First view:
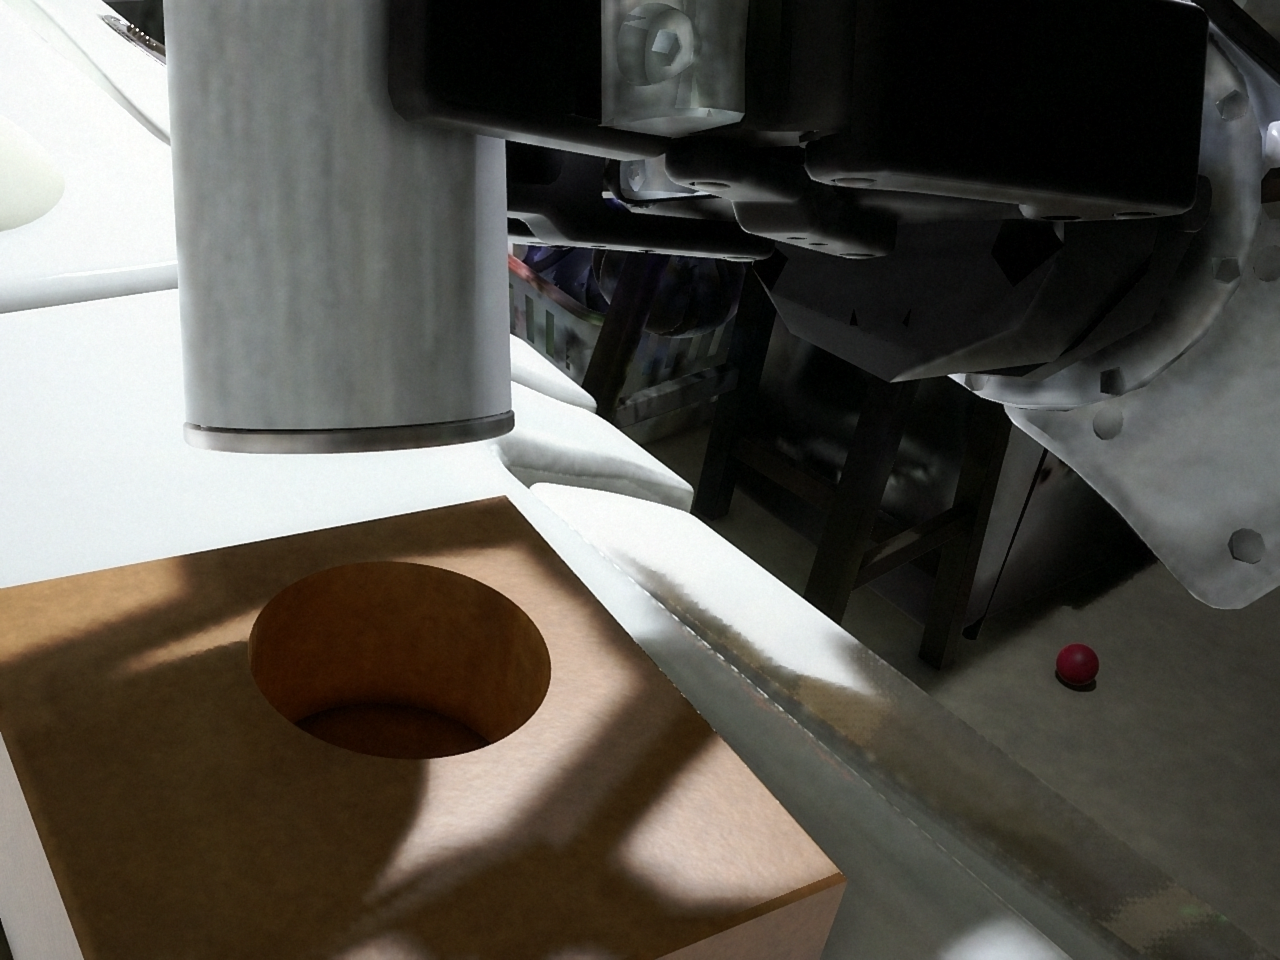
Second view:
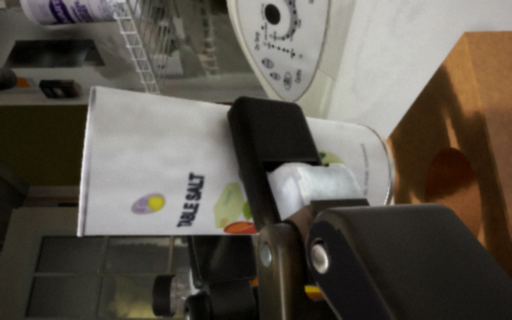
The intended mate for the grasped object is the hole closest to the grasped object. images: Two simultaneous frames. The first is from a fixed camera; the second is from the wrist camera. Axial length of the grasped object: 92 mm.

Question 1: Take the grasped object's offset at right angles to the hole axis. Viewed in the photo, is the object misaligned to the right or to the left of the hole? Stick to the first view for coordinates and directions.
Left
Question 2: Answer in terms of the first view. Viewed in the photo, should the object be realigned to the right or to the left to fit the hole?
Right
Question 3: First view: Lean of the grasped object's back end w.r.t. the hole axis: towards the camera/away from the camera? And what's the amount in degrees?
25 degrees away
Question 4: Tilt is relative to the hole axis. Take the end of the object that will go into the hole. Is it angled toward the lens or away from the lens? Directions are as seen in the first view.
Toward the lens
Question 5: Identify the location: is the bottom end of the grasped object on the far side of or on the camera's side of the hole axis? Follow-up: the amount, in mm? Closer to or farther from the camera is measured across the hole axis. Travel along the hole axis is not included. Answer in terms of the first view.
0.6 mm to the camera's side
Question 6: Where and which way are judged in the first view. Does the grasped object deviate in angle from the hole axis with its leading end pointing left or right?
Right
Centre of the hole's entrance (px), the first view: [402, 651]
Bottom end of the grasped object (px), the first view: [352, 435]
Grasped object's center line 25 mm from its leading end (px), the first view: [342, 233]
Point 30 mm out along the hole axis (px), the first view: [423, 471]
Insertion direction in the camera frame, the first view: [-0.18, 0.84, 0.52]
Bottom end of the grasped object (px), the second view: [354, 179]
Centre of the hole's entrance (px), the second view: [448, 203]
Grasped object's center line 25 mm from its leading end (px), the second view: [296, 174]
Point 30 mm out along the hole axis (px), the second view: [367, 204]
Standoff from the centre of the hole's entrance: 34.7 mm
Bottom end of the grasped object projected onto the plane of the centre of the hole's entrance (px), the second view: [448, 178]
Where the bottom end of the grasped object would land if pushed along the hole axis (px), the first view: [334, 649]
